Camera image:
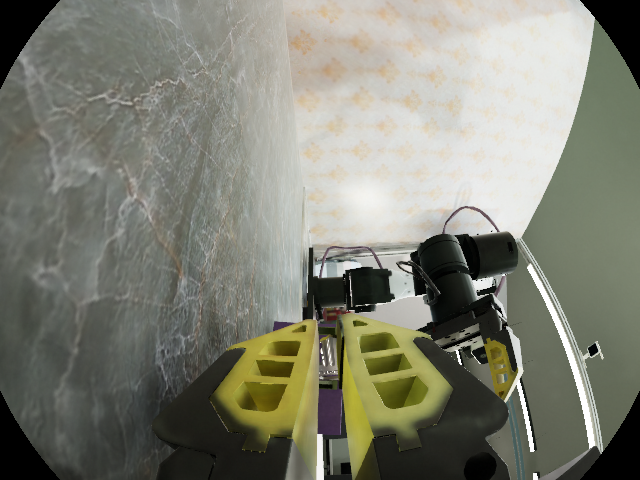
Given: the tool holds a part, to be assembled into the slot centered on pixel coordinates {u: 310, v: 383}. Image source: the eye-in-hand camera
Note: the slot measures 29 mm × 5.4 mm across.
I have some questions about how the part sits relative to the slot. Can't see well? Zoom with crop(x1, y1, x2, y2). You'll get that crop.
crop(250, 260, 410, 420)
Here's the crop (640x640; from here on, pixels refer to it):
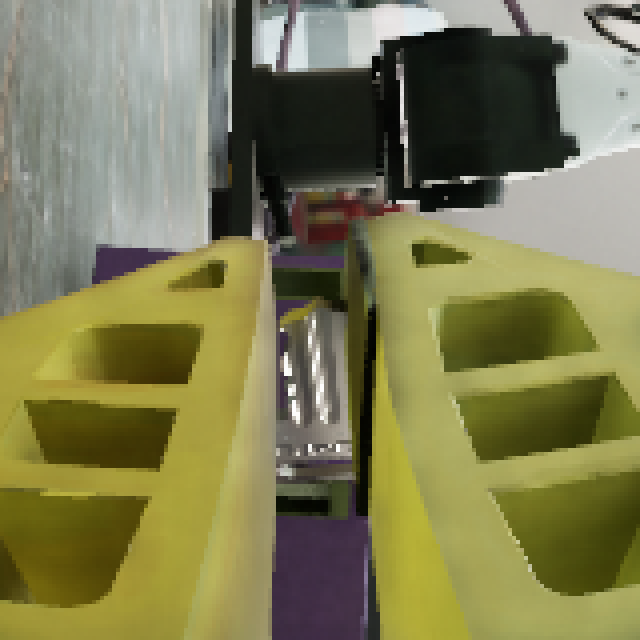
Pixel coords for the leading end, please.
[333, 475]
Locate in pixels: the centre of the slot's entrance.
[243, 495]
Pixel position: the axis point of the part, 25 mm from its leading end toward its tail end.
[326, 408]
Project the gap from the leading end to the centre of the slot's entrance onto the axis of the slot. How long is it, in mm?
Unclear from nearly end-on: roughly 20 to 38 mm. A look from the side would help.
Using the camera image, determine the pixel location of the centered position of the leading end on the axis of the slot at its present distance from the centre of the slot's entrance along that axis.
[226, 472]
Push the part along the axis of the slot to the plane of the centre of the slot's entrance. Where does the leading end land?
[334, 497]
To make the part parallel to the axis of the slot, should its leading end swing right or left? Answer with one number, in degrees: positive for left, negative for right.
1
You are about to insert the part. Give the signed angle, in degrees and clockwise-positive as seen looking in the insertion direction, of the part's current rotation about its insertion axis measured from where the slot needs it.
-6°
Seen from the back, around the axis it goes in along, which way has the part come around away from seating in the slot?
Counterclockwise
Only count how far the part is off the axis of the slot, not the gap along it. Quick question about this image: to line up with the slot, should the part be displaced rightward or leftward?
It should be displaced leftward.
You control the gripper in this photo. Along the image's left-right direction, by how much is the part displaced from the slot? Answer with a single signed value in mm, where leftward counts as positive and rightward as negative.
-15.1 mm
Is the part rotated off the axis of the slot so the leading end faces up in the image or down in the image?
down
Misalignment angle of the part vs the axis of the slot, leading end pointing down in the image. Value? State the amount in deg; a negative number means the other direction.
11
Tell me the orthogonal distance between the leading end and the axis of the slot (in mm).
15.1
